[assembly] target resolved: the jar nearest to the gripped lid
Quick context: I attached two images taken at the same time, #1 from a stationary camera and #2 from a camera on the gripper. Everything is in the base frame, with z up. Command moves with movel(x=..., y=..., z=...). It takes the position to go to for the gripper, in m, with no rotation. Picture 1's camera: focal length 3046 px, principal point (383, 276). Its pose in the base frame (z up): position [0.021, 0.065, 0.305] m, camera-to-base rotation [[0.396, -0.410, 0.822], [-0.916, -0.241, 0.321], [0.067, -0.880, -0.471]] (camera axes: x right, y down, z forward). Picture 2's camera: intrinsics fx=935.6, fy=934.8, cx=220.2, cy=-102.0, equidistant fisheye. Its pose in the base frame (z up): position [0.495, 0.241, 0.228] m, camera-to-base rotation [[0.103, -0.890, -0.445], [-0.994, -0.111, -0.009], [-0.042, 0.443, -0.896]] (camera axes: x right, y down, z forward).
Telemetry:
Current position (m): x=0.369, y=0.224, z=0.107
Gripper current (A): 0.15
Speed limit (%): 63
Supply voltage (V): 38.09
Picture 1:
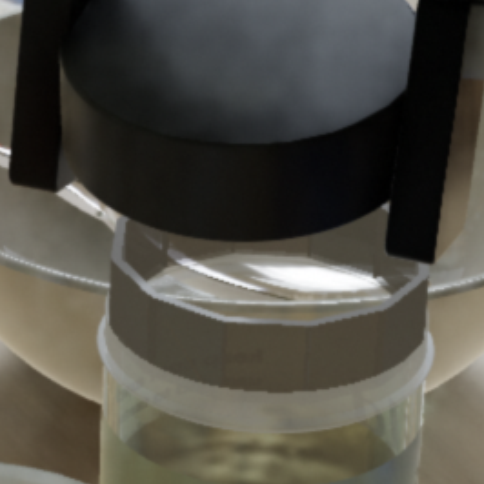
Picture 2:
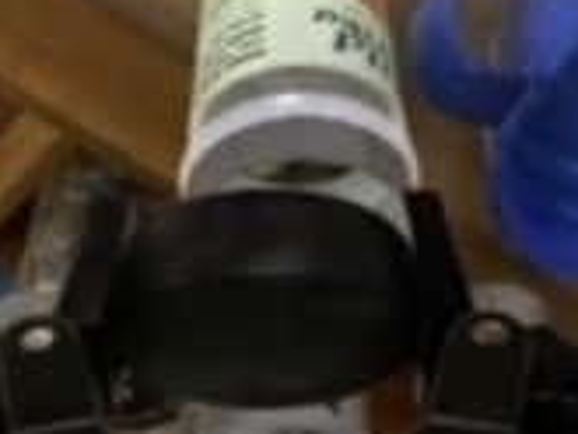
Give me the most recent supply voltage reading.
38.09 V
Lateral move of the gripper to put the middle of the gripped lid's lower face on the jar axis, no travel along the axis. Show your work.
Now at x=0.369, y=0.224, z=0.107
Move by x=-0.005, y=-0.007, z=0.000
x: 0.369 - 0.005 = 0.364
y: 0.224 - 0.007 = 0.217
z: 0.107 + 0.000 = 0.107
Final answer: movel(x=0.364, y=0.217, z=0.107)
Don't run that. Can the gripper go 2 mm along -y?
movel(x=0.369, y=0.222, z=0.107)
